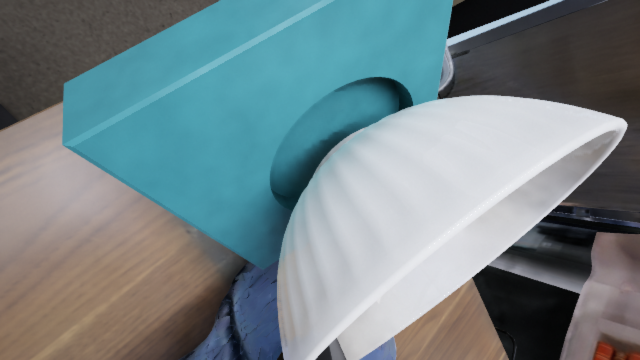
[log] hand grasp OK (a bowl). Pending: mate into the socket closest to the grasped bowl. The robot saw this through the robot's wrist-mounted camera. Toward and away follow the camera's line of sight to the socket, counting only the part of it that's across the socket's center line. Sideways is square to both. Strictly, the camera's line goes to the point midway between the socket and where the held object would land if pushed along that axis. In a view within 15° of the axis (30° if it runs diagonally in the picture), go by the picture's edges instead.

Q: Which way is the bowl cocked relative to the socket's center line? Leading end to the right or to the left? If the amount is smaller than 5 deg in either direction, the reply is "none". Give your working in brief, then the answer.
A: Leading end at [356, 171]
50 mm back along its center line: [425, 247]
If it were straight, that would be at [424, 248]
The difference has a component of 2.4 px to the right
At about 2.41 px/mm, that's 2.4 / 2.41 = 1.0 mm
Its tail end leans asin(1.0 / 50) = 1° that way, so its leading end points to the left
Answer: none

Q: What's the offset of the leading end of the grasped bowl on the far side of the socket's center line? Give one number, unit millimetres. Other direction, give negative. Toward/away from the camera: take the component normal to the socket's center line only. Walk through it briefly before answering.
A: Leading end at [356, 171], socket at [347, 155]
Gap along the axis ≈ 2.0 mm
Pushed straight in, it lands at [354, 168]
Its miss has a component of 14.6 px further from the camera
Scale that way ≈ 1.06 px/mm
Offset = 14.6 / 1.06 = 13.8 mm
Answer: 13.8

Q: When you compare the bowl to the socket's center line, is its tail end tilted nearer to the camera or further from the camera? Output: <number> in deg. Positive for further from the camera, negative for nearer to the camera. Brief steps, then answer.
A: If it were straight, the bowl would be seen about 60° from end-on
It's seen about 59° from end-on
Its tail end leans 60 - 59 = 1° nearer to the camera, so its leading end points further from the camera
Answer: -1
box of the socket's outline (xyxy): [270, 76, 413, 212]
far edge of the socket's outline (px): [371, 183]
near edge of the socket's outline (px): [307, 109]
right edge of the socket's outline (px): [412, 99]
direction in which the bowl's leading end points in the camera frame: [-0.50, -0.66, 0.56]
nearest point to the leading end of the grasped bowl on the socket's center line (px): [349, 158]
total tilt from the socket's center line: 1 deg
